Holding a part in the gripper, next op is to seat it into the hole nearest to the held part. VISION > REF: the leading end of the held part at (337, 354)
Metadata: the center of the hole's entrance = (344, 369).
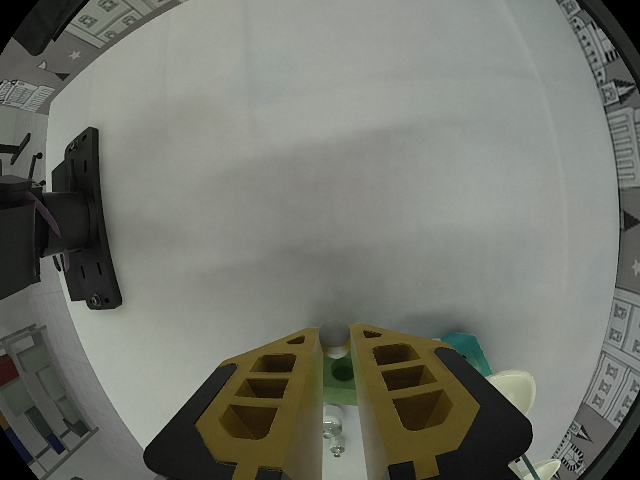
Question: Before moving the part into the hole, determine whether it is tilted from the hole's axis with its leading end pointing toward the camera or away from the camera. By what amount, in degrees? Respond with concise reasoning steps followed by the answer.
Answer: If it were straight, the part would be seen about 26° from end-on
It's seen about 24° from end-on
Its rear end leans 26 - 24 = 2° toward the camera, so its leading end points away from the camera
=> Away, 2°

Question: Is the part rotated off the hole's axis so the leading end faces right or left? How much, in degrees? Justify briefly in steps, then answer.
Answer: Leading end at (337, 354)
10 mm back along its center line: (335, 343)
If it were straight, that would be at (337, 342)
The difference has a component of 1.2 px left
At about 2.67 px/mm, that's 1.2 / 2.67 = 0.4 mm
Its rear end leans asin(0.4 / 10) = 2° that way, so its leading end points right
=> Right, 2°

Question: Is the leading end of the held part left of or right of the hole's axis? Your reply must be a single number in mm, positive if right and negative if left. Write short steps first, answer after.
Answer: Leading end at (337, 354), hole at (344, 369)
Gap along the axis ≈ 25.7 mm
Pushed straight in, it lands at (337, 376)
Its miss has a component of 6.4 px left
Scale that way ≈ 2.03 px/mm
Offset = 6.4 / 2.03 = 3.2 mm
=> -3.2

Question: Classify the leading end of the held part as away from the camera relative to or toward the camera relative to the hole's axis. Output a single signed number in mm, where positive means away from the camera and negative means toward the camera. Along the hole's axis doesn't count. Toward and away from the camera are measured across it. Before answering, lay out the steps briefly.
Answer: Leading end at (337, 354), hole at (344, 369)
Gap along the axis ≈ 25.7 mm
Pushed straight in, it lands at (337, 376)
Its miss has a component of 7.1 px toward the camera
Scale that way ≈ 1.8 px/mm
Offset = 7.1 / 1.8 = 3.9 mm
=> -3.9
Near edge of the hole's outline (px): (343, 381)
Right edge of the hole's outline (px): (357, 369)
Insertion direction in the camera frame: [0.06, 0.79, 0.62]
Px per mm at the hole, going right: 2.0
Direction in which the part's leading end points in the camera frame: [0.11, 0.76, 0.64]
